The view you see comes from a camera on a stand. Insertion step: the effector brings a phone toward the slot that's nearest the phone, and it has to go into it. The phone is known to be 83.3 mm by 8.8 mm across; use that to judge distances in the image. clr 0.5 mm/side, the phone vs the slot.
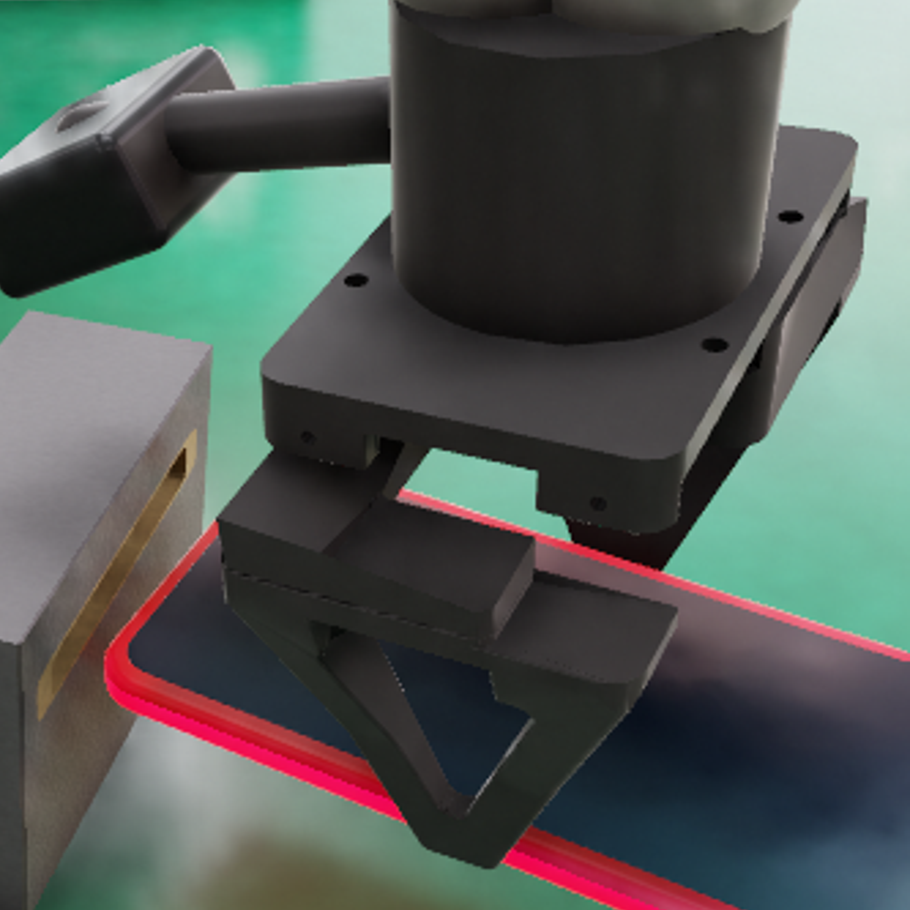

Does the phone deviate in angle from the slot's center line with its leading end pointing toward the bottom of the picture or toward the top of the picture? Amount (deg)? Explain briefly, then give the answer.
Leading end at x=185, y=562
50 mm back along its center line: x=402, y=641
If it were straight, that would be at x=416, y=614
The difference has a component of 28.9 px toward the bottom of the picture
At about 4.89 px/mm, that's 28.9 / 4.89 = 5.9 mm
Its rear end leans asin(5.9 / 50) = 7° that way, so its leading end points toward the top of the picture
Final answer: up, 7°
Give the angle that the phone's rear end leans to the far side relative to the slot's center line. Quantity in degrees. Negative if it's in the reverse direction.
-8
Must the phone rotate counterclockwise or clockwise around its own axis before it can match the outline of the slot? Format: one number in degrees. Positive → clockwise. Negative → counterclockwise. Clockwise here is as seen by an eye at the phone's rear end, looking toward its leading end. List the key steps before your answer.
Across its leading end, its midline runs from x=98, y=667 to x=264, y=469
Matched to the slot, that would run from x=97, y=654 to x=263, y=481
So it's rolled about 6° counterclockwise
Final answer: 6
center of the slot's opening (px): x=124, y=561
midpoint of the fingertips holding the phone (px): x=544, y=706
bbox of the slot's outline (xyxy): [51, 448, 185, 692]
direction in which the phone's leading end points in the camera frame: [-0.84, -0.33, 0.42]
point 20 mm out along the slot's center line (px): x=214, y=581
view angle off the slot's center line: 75°
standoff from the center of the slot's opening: 11.7 mm
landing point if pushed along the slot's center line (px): x=134, y=551
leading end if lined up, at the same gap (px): x=176, y=572
